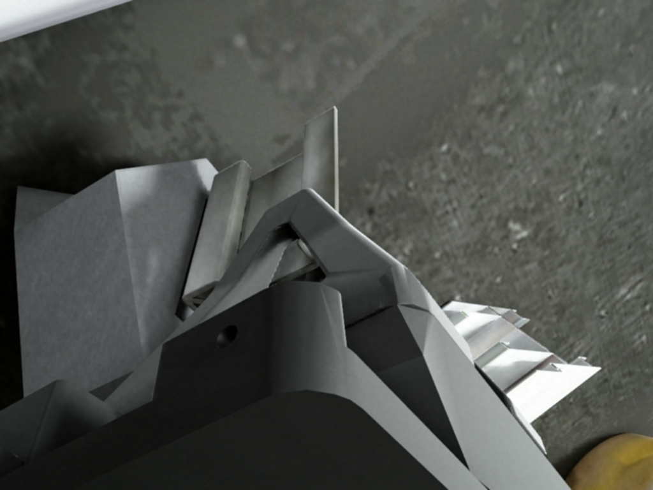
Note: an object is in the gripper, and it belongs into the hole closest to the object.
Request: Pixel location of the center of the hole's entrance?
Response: (239, 298)
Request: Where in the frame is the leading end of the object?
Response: (246, 280)
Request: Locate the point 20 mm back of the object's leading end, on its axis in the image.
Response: (298, 255)
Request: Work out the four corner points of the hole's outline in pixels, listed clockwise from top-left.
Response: (206, 197), (285, 287), (276, 410), (174, 314)
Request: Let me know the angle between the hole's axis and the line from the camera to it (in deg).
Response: 62.4
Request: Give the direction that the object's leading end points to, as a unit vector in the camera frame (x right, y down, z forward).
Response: [-0.84, 0.41, 0.35]
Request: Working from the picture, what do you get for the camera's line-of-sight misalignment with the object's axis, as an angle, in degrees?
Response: 61.4
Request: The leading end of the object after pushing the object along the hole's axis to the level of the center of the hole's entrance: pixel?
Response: (228, 289)
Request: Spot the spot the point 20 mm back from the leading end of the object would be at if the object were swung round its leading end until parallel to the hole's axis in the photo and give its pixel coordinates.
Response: (299, 254)
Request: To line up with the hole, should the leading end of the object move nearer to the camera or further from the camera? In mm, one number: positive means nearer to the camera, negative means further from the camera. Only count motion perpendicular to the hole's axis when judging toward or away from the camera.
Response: -4
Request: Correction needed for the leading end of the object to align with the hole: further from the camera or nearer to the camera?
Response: further
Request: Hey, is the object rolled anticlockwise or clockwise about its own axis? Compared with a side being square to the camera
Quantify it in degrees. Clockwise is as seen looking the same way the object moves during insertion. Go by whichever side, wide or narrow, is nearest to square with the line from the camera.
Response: 35.1° anticlockwise
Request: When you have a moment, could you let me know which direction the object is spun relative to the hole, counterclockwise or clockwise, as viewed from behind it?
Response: Counterclockwise
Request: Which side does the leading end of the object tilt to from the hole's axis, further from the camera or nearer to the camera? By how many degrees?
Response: 2.3° further
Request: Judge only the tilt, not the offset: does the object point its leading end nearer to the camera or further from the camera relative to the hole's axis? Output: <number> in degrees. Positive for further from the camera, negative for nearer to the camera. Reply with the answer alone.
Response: 2.3
